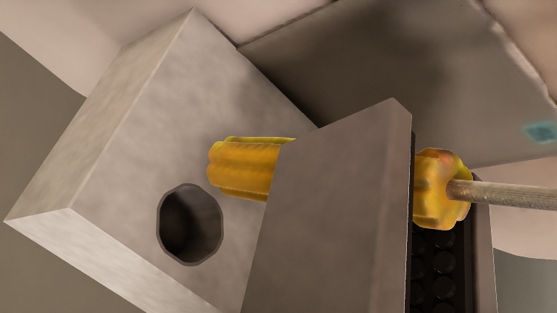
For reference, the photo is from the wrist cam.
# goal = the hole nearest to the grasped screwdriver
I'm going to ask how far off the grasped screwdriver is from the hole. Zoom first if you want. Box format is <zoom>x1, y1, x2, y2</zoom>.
<zoom>10, 3, 320, 313</zoom>
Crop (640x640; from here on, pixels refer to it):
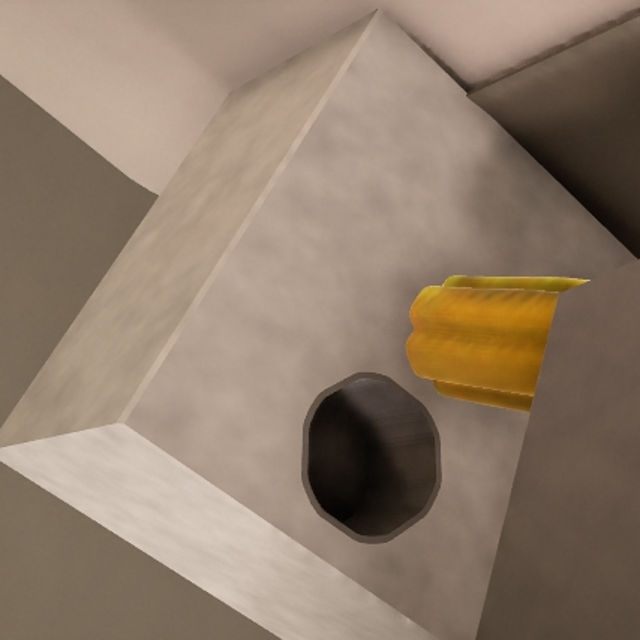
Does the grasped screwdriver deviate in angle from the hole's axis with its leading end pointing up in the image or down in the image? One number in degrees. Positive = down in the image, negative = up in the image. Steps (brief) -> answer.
Leading end at [448, 333]
10 mm back along its center line: [505, 339]
If it were straight, that would be at [510, 319]
The difference has a component of 18.9 px down in the image
At about 10.37 px/mm, that's 18.9 / 10.37 = 1.8 mm
Its back end leans asin(1.8 / 10) = 10° that way, so its leading end points up in the image
Answer: -10
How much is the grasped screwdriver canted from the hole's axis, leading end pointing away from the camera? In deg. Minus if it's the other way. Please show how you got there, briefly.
If it were straight, the grasped screwdriver would be seen about 38° from end-on
It's seen about 33° from end-on
Its back end leans 38 - 33 = 5° toward the camera, so its leading end points away from the camera
Answer: 5
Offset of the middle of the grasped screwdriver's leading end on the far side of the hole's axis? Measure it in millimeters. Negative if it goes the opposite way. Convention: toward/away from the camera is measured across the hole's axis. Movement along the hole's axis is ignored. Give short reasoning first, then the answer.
Leading end at [448, 333], hole at [374, 454]
Gap along the axis ≈ 19.3 mm
Pushed straight in, it lands at [344, 357]
Its miss has a component of 13.0 px toward the camera
Scale that way ≈ 7.46 px/mm
Offset = 13.0 / 7.46 = 1.7 mm
Answer: -1.7
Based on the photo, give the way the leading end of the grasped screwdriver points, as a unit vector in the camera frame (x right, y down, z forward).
[-0.61, -0.04, 0.79]
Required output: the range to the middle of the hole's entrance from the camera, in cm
15.3 cm
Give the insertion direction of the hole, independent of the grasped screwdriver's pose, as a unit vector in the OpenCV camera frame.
[-0.66, 0.15, 0.74]
